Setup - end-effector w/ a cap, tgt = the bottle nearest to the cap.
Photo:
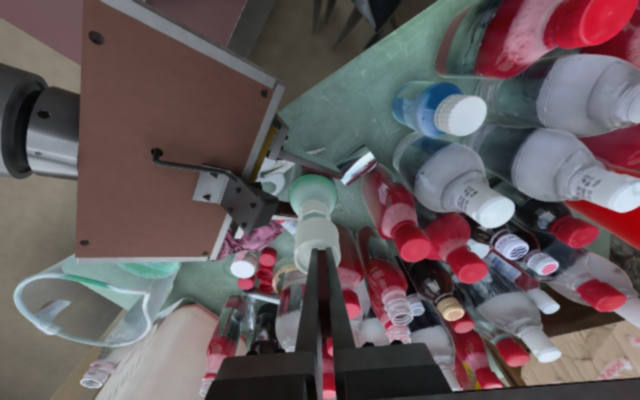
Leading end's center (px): x=316, y=234
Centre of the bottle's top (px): x=314, y=224
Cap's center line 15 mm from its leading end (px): x=317, y=247
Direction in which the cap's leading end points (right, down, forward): [-0.03, -0.43, 0.90]
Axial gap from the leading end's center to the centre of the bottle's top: 0.0090 m
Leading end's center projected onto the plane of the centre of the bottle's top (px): x=316, y=227
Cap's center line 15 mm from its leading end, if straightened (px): x=317, y=248

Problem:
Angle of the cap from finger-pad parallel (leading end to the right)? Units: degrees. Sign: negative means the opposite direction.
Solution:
0

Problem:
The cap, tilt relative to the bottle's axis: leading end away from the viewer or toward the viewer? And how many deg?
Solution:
Away, 3°

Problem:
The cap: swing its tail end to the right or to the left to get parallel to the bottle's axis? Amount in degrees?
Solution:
Right, 1°

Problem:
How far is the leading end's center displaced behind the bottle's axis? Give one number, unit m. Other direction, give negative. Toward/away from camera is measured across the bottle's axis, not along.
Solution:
0.0029

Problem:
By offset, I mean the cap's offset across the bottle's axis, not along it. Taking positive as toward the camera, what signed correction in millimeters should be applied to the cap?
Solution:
+2.9 mm
